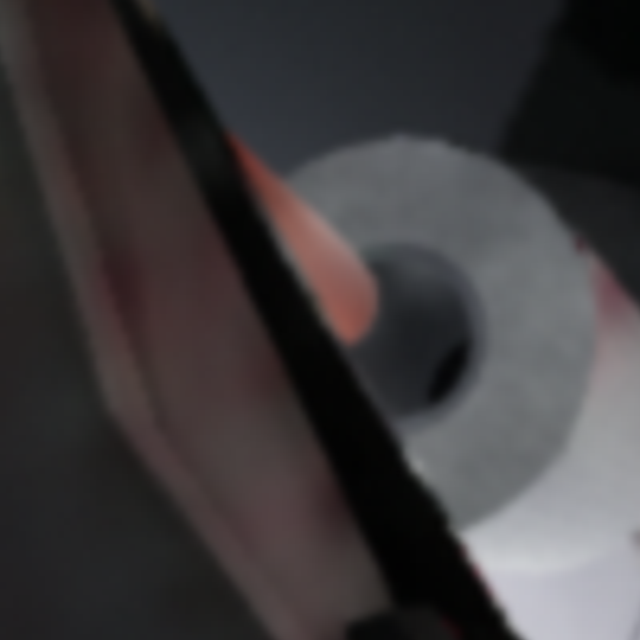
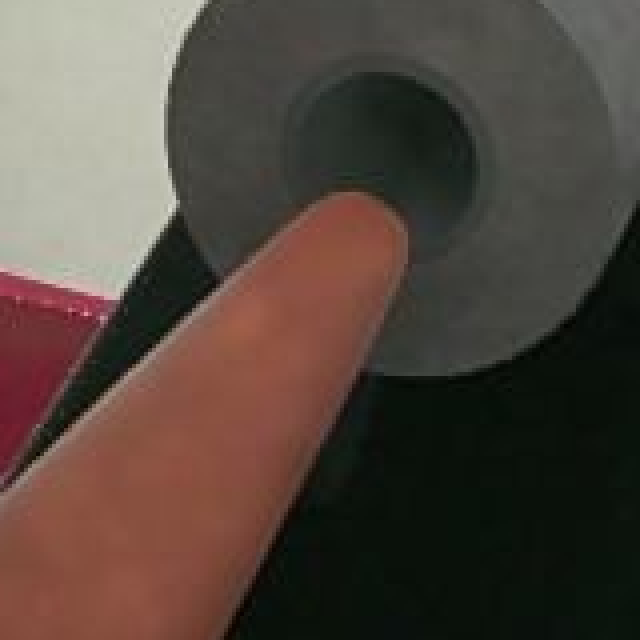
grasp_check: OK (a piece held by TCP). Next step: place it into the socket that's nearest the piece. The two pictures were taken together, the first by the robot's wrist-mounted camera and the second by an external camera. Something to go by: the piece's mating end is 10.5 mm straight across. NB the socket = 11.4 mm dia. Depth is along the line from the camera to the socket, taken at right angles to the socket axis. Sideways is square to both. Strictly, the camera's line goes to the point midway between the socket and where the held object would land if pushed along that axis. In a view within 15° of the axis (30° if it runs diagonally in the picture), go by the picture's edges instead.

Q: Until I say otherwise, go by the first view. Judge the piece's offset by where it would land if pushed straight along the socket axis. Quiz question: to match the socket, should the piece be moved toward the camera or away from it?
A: Toward it
